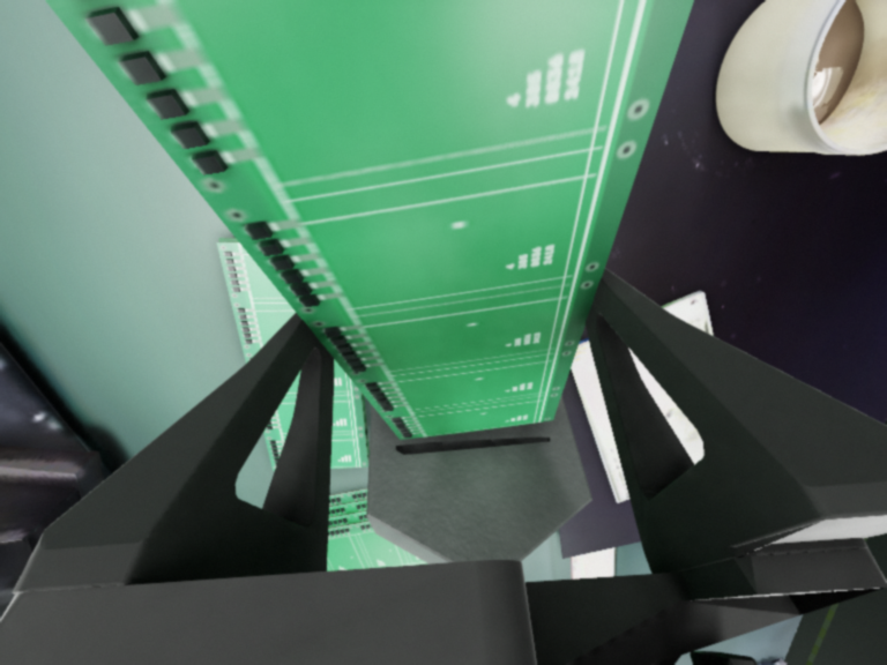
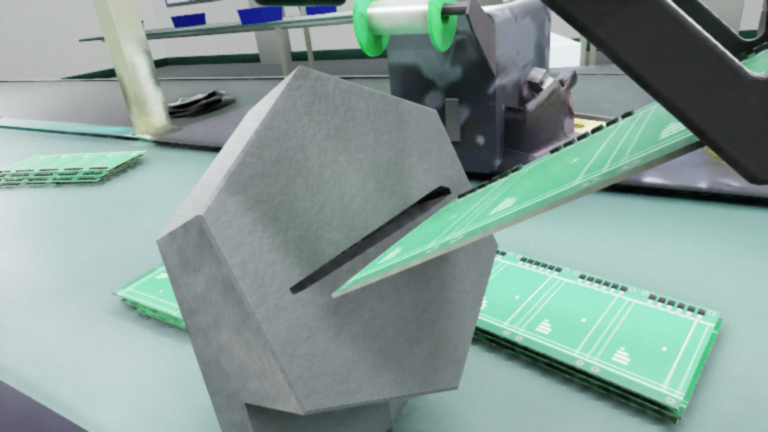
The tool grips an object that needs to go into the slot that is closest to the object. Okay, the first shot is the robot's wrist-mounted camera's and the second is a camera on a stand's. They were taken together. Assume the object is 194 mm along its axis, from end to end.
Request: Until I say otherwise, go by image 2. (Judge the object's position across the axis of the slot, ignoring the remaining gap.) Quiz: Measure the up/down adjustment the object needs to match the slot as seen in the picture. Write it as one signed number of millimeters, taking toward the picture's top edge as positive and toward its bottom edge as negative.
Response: +3.7 mm

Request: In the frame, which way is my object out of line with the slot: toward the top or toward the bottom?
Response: bottom

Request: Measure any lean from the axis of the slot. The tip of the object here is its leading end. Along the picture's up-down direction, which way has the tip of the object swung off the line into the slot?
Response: Downward

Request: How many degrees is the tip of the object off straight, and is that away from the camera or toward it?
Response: 9°, toward the camera

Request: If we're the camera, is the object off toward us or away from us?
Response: away from us
